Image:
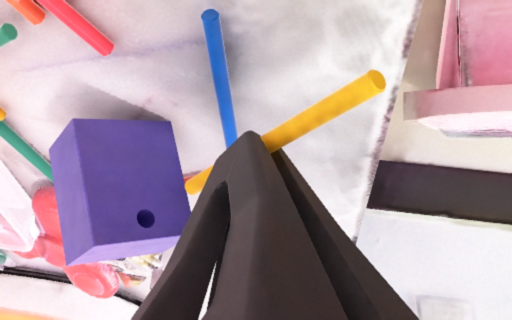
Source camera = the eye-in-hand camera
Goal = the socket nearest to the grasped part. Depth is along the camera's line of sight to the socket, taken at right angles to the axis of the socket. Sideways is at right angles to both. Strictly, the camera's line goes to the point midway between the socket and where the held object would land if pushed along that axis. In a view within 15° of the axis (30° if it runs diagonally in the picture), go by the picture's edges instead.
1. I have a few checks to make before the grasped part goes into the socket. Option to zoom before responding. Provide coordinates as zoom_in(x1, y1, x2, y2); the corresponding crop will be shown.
zoom_in(130, 160, 230, 260)
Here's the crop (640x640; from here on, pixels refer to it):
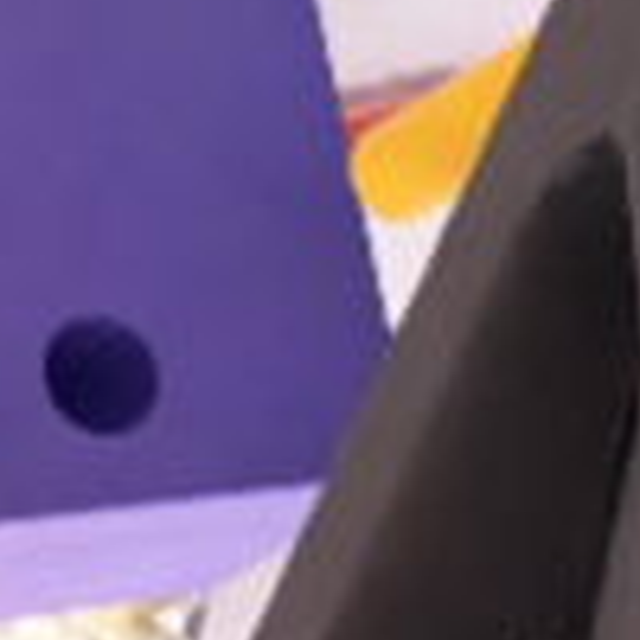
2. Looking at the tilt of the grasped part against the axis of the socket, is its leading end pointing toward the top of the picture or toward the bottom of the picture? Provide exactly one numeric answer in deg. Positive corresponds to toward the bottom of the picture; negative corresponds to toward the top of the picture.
-2
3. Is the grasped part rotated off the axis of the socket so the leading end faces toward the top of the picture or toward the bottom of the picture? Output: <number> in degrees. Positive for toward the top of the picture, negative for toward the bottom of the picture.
+2
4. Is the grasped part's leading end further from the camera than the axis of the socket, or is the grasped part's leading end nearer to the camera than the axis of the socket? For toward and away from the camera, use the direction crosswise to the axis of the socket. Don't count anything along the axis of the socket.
further
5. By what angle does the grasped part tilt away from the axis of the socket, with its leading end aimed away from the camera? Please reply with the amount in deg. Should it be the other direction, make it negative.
+3
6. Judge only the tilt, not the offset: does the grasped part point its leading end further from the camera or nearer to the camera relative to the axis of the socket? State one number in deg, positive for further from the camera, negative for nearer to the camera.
+3
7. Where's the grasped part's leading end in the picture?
(392, 176)
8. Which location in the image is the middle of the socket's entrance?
(101, 375)
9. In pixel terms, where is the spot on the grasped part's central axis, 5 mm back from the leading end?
(444, 146)
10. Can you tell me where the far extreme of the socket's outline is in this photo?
(147, 344)
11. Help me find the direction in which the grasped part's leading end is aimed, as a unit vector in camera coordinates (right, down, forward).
[-0.57, 0.31, 0.76]
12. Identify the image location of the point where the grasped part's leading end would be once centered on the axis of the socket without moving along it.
(278, 254)
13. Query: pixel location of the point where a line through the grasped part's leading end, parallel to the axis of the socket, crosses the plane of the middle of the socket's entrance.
(211, 300)
